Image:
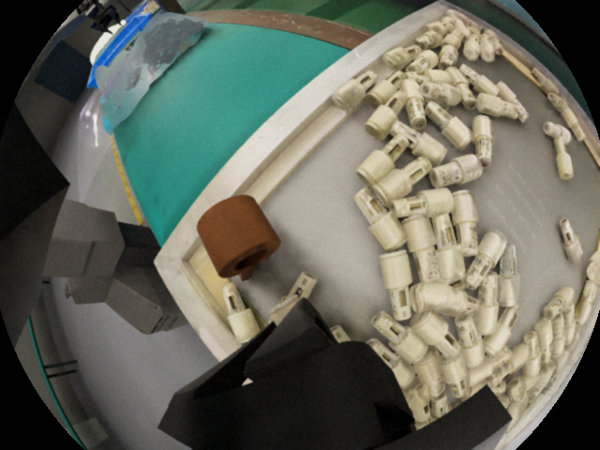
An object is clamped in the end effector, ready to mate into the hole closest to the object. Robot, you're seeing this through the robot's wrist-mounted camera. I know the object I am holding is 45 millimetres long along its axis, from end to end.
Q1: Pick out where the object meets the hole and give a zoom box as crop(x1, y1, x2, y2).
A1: crop(210, 220, 320, 330)
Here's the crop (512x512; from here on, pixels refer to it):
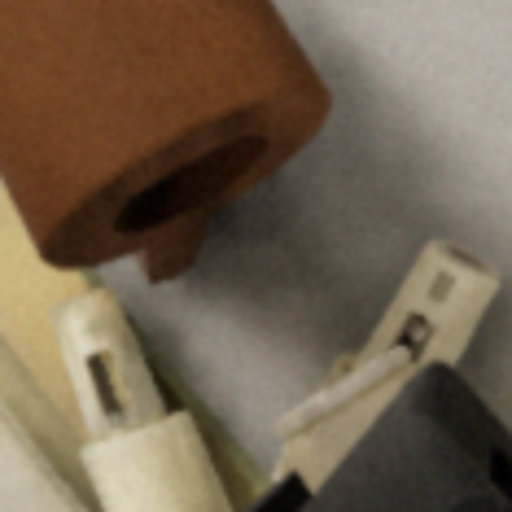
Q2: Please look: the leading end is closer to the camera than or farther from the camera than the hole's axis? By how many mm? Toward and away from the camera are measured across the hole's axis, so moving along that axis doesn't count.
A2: 3.4 mm farther
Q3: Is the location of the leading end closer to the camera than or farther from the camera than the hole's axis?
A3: Farther
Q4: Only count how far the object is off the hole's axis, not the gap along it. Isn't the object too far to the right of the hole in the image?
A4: Yes
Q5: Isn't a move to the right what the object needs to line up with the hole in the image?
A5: No
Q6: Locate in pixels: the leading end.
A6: (336, 382)
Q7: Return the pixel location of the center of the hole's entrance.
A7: (191, 186)
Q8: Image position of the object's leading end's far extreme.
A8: (336, 383)
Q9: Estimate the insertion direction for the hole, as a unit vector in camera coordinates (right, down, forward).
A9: [-0.55, -0.80, 0.26]
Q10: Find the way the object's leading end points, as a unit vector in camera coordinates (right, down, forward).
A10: [-0.55, -0.79, 0.26]
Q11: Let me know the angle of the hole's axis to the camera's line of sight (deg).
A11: 75.8
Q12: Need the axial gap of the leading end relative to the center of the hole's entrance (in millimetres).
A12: 29.2
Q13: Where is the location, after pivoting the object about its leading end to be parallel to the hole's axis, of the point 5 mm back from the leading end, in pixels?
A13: (358, 417)
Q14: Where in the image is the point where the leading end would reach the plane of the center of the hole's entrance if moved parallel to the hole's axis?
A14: (211, 182)
